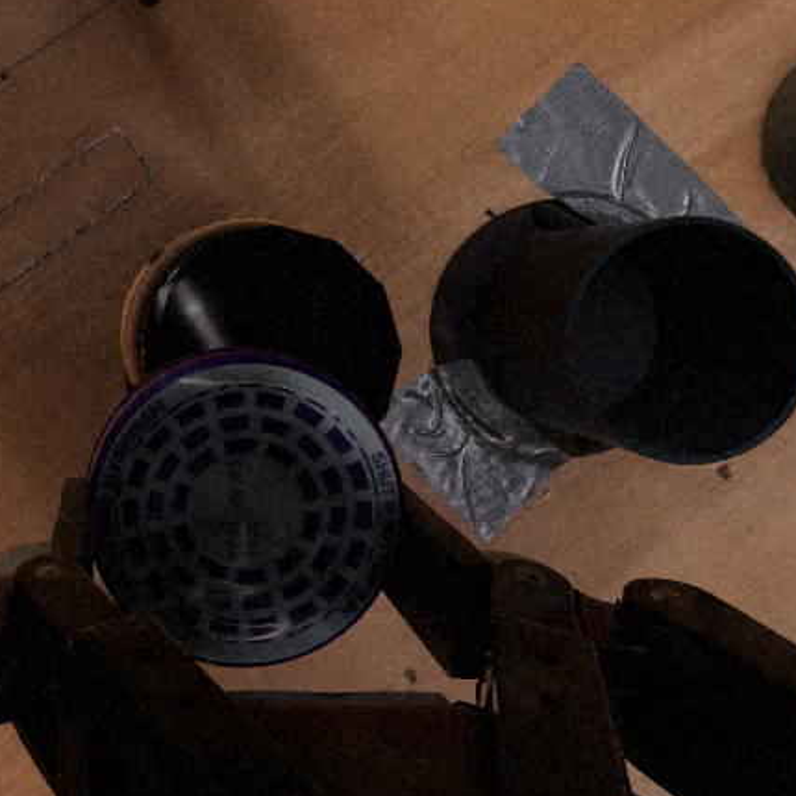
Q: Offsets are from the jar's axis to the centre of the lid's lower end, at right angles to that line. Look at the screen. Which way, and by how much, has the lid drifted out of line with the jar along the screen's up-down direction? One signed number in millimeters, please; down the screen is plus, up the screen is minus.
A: +30.6 mm

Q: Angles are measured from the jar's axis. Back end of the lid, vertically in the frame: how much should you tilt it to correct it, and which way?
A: 3°, up

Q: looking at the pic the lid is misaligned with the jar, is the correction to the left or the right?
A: to the right

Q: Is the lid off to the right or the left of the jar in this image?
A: The left
